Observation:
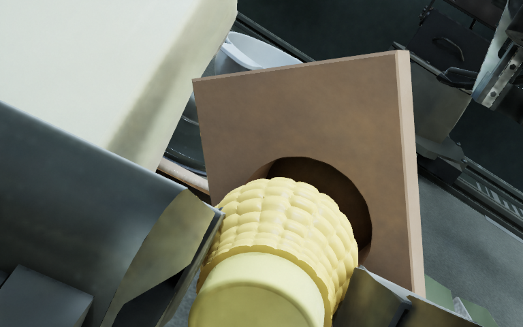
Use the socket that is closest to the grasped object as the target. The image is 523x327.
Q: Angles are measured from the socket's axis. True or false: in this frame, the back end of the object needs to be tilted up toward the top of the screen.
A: True
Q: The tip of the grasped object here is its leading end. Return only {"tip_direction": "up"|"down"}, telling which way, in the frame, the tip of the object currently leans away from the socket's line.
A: {"tip_direction": "up"}
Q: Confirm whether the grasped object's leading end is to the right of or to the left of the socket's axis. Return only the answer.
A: Left
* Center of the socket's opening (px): (300, 225)
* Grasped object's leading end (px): (281, 243)
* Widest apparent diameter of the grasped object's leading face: 145 px
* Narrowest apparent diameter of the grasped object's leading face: 124 px
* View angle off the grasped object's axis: 31 degrees
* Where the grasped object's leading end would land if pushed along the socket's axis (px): (296, 225)
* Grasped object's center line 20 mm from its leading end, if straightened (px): (250, 277)
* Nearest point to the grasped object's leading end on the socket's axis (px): (284, 243)
